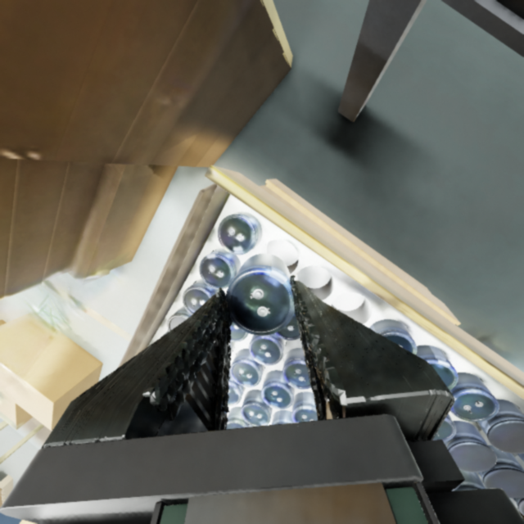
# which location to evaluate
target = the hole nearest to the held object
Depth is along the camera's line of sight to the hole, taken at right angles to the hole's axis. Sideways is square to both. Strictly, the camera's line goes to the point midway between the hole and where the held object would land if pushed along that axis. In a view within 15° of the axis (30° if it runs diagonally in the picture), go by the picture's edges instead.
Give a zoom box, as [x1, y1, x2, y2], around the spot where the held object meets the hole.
[180, 190, 330, 340]
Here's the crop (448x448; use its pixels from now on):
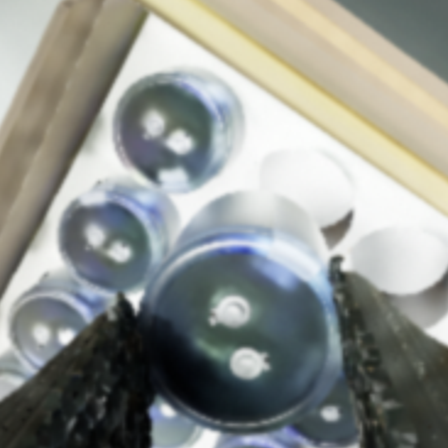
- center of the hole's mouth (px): (295, 205)
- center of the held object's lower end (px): (252, 264)
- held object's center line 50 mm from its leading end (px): (240, 339)
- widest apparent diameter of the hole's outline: 117 px
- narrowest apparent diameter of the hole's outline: 110 px
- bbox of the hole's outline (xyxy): [238, 148, 354, 260]
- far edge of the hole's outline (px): (269, 252)
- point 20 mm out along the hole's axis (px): (285, 224)
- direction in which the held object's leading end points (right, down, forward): [0.05, -0.19, 0.98]
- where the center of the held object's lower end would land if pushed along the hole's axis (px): (291, 196)
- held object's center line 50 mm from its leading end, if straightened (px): (192, 366)

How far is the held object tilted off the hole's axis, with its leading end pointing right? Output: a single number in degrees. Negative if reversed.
-6

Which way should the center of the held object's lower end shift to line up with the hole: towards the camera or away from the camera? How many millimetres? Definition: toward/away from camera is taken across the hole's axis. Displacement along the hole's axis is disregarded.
away, 2 mm

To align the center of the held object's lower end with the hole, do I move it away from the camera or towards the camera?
away

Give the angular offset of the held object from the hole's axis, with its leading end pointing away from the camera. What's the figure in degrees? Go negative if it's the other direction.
11
